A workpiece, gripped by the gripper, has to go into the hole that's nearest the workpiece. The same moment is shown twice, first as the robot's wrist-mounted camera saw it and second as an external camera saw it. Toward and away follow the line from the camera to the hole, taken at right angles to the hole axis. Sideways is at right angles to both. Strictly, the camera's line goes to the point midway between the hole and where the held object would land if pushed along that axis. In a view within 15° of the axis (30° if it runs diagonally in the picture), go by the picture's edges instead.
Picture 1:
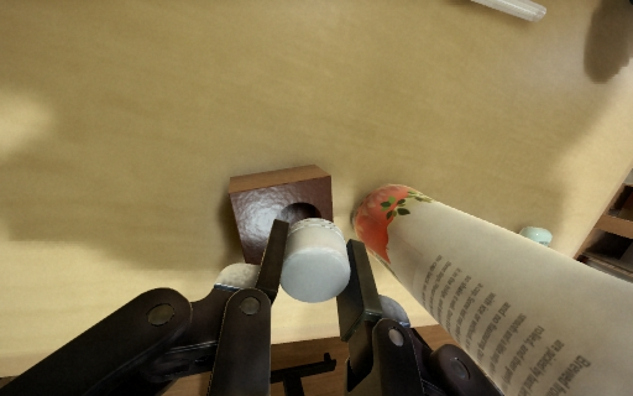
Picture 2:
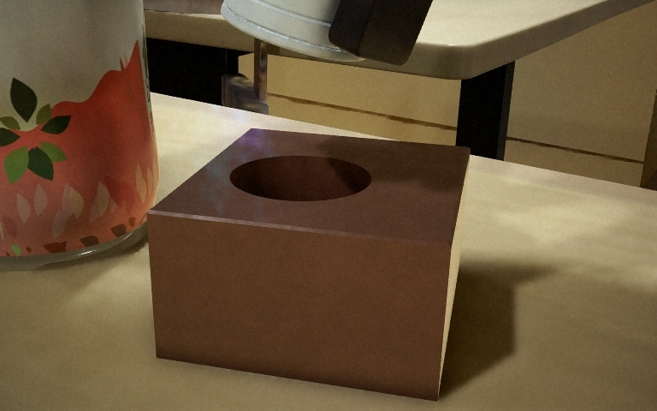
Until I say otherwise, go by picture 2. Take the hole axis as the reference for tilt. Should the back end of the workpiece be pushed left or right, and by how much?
Left, 15°
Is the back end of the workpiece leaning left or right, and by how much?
Right, 15°
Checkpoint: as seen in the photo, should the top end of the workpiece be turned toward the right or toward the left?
left
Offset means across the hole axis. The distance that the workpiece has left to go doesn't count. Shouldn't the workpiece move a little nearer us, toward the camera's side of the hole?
No
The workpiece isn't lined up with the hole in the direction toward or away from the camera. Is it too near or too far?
Too near
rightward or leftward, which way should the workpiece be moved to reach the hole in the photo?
rightward
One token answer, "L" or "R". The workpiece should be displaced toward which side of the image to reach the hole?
R
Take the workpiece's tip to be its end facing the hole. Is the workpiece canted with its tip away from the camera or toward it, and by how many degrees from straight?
Tip away from the camera, 4°
